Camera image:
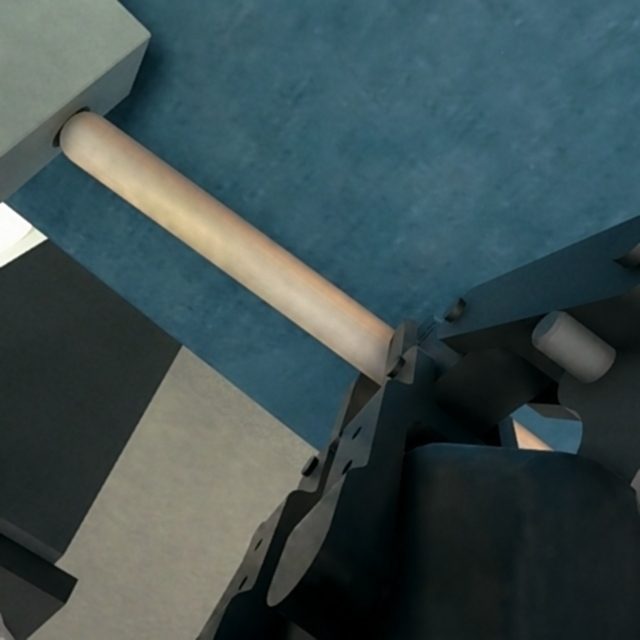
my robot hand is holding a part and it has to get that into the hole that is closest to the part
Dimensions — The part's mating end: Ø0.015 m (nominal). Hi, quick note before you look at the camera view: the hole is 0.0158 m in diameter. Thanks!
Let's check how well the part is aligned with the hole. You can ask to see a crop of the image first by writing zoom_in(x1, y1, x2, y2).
zoom_in(0, 20, 230, 250)
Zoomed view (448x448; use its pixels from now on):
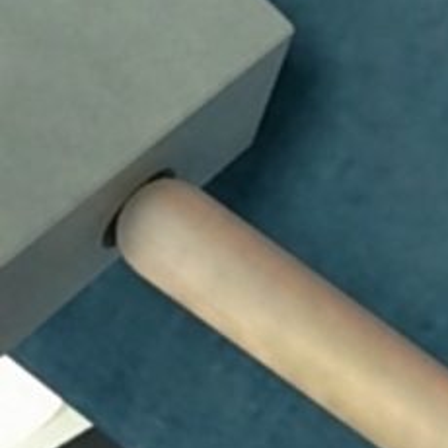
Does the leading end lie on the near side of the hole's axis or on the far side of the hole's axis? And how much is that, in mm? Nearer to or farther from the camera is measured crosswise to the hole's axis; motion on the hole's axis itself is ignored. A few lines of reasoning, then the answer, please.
Leading end at (140, 210), hole at (139, 208)
Gap along the axis ≈ 1.4 mm
Pushed straight in, it lands at (132, 203)
Its miss has a component of 8.7 px to the near side
Scale that way ≈ 1.93 px/mm
Offset = 8.7 / 1.93 = 4.5 mm
Answer: 4.5 mm to the near side
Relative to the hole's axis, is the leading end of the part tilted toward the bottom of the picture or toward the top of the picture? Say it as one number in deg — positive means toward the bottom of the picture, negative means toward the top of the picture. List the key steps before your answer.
Leading end at (140, 210)
30 mm back along its center line: (311, 337)
If it were straight, that would be at (308, 357)
The difference has a component of 16.7 px toward the top of the picture
At about 6.82 px/mm, that's 16.7 / 6.82 = 2.4 mm
Its rear end leans asin(2.4 / 30) = 5° that way, so its leading end points toward the bottom of the picture
Answer: 5
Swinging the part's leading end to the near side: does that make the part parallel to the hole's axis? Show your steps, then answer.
If it were straight, the part would be seen about 76° from end-on
It's seen about 62° from end-on
Its rear end leans 76 - 62 = 14° to the near side, so its leading end points to the far side
Answer: yes
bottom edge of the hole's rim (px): (102, 248)
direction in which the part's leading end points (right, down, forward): [-0.80, -0.60, -0.03]
